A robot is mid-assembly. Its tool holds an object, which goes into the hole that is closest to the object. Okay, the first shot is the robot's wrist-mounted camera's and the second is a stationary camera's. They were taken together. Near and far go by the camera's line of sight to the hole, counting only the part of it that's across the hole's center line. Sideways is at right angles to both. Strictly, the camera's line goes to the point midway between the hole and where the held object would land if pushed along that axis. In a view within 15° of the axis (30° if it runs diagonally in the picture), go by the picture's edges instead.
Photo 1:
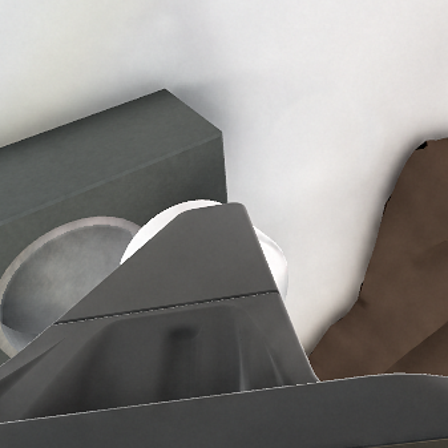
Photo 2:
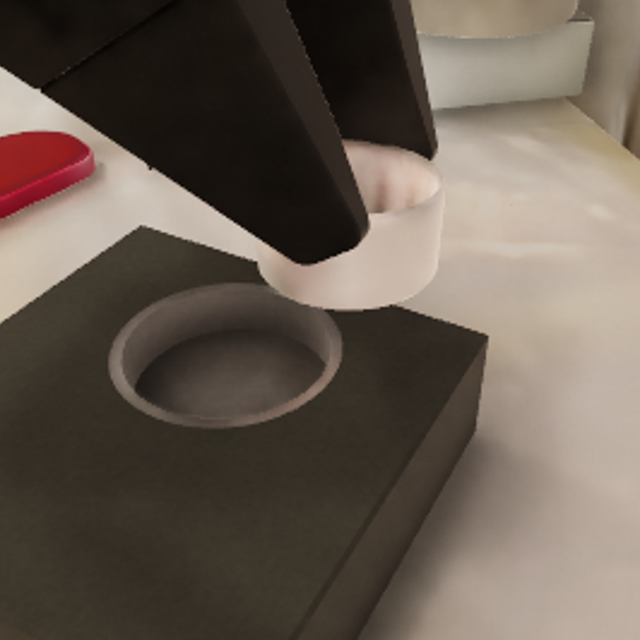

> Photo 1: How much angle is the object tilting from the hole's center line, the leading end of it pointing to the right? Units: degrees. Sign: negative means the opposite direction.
1
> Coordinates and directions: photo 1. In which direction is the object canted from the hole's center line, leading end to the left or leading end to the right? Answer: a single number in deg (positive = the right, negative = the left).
1
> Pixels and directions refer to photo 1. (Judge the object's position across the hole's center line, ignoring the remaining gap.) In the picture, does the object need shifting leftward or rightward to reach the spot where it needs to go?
It needs shifting leftward.
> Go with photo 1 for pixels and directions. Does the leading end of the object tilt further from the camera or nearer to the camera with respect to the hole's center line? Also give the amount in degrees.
further, 5°
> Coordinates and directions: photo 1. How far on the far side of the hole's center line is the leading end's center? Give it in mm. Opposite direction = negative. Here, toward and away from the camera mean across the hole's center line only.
-4.4
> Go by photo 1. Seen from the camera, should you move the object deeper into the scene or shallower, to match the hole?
Deeper
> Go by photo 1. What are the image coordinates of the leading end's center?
(183, 262)
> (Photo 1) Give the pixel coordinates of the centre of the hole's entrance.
(81, 295)
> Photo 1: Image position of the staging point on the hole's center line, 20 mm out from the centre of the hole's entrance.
(126, 357)
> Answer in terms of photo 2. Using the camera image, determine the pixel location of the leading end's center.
(349, 266)
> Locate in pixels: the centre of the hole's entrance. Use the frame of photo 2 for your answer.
(228, 348)
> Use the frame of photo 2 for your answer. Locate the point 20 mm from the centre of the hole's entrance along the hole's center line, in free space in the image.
(214, 242)
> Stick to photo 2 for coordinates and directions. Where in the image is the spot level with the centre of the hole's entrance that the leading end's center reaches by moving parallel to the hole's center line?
(349, 341)
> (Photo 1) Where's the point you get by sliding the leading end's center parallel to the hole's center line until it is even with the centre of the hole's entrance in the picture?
(145, 222)
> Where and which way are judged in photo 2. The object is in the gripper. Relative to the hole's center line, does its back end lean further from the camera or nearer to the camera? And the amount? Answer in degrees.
further, 5°
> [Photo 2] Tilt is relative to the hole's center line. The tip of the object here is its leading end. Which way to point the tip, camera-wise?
Away from the camera.
